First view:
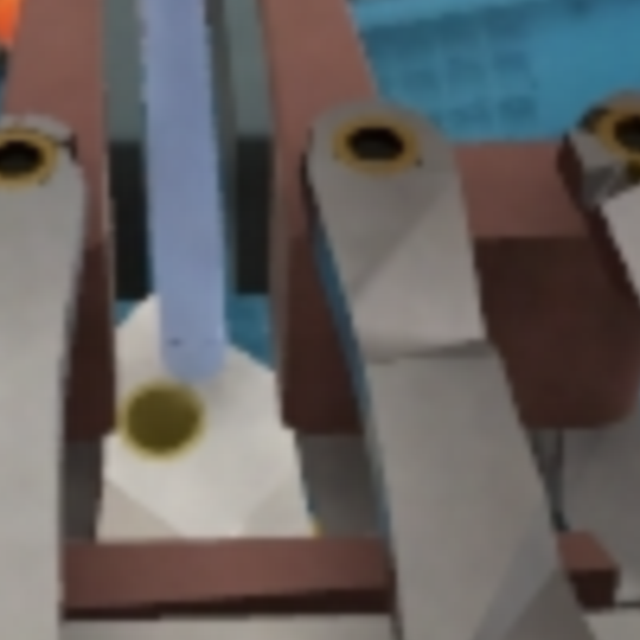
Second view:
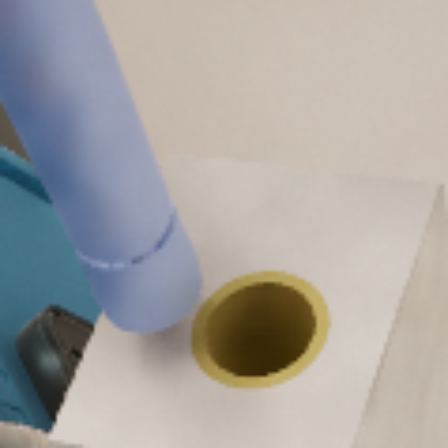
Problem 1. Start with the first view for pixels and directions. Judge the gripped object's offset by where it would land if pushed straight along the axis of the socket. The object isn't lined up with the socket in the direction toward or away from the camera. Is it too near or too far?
Too far
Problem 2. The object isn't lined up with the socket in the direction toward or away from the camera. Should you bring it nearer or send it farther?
Nearer
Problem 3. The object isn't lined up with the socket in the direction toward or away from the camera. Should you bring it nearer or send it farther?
Nearer
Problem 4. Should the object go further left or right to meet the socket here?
left
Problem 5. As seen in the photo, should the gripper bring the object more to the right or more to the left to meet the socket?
It should bring it more to the left.
